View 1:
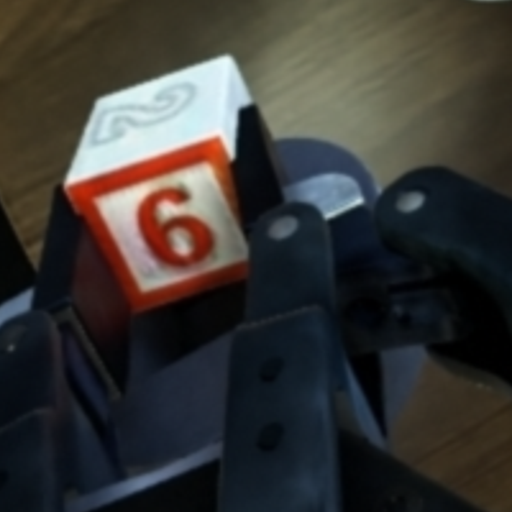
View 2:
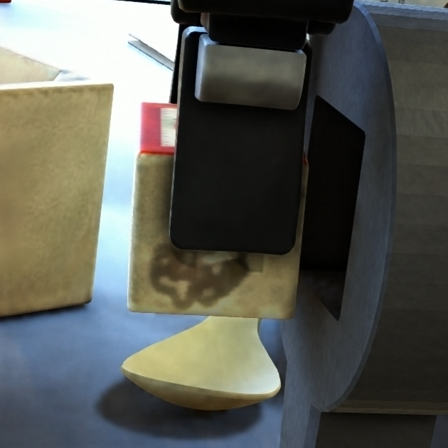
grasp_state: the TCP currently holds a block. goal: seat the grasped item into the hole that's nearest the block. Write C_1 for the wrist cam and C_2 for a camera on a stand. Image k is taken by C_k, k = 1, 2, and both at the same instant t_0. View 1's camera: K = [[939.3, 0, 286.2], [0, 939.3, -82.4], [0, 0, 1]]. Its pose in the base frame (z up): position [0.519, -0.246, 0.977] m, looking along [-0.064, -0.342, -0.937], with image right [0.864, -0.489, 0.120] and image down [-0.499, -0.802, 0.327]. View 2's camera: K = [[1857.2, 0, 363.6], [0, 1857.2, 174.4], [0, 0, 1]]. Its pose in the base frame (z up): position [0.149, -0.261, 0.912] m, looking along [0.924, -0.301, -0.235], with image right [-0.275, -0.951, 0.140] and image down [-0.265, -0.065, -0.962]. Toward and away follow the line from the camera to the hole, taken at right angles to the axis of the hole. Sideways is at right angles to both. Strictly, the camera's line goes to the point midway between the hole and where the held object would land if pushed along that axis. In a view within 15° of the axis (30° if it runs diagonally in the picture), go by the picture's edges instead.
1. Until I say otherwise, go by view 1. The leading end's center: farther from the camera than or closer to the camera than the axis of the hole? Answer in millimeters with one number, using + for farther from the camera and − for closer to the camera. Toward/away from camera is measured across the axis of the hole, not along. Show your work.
View 1: leading end at [212, 239], hole at [206, 275]
View 2: leading end at [296, 213], hole at [327, 204]
Let g be the gap along the axis, d the offset away from view 1's camera, and s the offset to the right in view 1
s ≈ 4.9 mm
In view 1 it looks 4.4 mm out along the axis: 0.83 g + 0.56 d - 0.01 s = 4.4
In view 2 it looks 2.0 mm across the axis (down is positive): 1.0 d + 0.1 s = 2.0
Solving: g = 4.3 mm, d = 1.5 mm
Final answer: 1.5
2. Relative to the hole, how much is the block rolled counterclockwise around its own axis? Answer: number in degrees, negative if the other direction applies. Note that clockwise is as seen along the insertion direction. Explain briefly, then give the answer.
Across its leading end, its midline runs from [142, 260] to [283, 217]
Matched to the hole, that would run from [141, 266] to [283, 211]
So it's rolled about 7° clockwise
Final answer: -7
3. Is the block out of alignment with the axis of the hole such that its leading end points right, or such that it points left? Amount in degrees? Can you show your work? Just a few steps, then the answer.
Leading end at [212, 239]
20 mm back along its center line: [173, 155]
If it were straight, that would be at [157, 166]
The difference has a component of 18.8 px right
At about 5.5 px/mm, that's 18.8 / 5.5 = 3.4 mm
Its rear end leans asin(3.4 / 20) = 10° that way, so its leading end points left
Final answer: 10° left
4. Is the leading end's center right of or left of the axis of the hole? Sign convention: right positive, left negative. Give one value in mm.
4.9
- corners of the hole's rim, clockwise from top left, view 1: [134, 258], [272, 180], [294, 296], [129, 387]
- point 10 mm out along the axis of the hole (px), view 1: [179, 239]
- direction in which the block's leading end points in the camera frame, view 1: [0.35, 0.89, 0.30]
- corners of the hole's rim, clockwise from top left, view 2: [316, 90], [366, 133], [338, 326], [292, 267]
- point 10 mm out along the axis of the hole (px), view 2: [273, 200]
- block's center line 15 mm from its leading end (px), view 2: [213, 208]
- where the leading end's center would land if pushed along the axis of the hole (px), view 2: [319, 214]
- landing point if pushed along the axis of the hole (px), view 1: [224, 254]
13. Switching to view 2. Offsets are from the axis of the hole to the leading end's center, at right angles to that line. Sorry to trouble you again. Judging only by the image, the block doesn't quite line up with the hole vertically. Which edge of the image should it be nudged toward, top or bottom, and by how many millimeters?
Top, 2.0 mm
